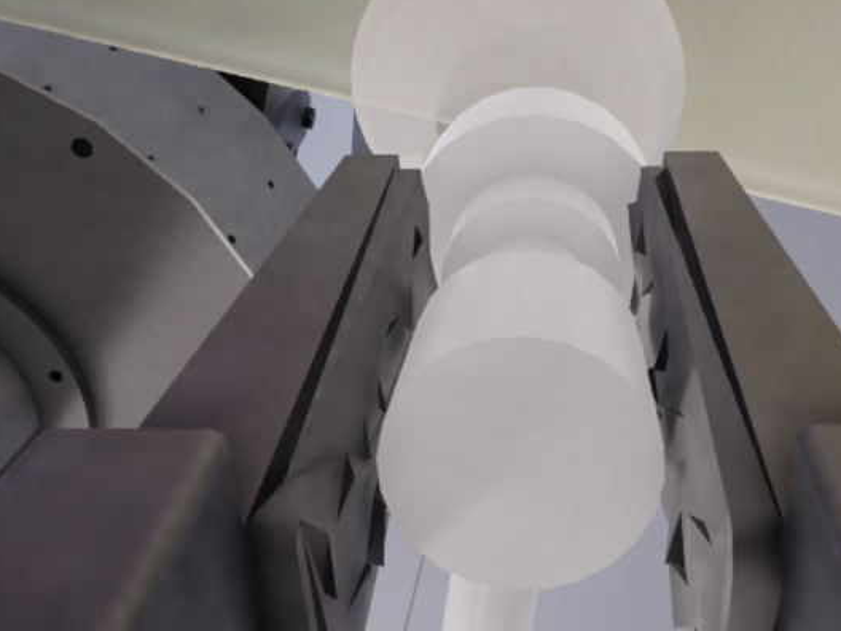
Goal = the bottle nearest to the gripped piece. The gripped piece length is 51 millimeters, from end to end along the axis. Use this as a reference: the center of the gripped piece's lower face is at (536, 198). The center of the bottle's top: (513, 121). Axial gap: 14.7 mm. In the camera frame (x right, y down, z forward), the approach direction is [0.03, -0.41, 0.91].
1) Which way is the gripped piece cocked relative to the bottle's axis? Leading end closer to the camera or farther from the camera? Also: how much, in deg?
6.9 deg farther
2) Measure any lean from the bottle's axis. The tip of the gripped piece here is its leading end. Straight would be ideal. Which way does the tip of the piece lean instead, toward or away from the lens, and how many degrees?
Away from the lens, 6.9°
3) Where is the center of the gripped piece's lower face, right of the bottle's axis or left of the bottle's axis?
right
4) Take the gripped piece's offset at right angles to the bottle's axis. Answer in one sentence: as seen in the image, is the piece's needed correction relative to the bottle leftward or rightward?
Its needed correction is leftward.
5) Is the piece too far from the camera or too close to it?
Too far from the camera, by 3 mm.
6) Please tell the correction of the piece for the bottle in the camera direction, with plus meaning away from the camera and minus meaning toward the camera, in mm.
-3 mm
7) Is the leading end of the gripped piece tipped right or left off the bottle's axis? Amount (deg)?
1.0 deg right
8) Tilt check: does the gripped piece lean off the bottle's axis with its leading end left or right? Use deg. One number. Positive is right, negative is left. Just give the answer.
1.0
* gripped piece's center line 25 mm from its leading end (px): (528, 296)
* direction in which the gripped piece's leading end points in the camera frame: [0.03, -0.29, 0.96]
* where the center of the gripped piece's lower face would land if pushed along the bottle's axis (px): (538, 147)
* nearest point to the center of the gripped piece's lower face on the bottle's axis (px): (507, 170)
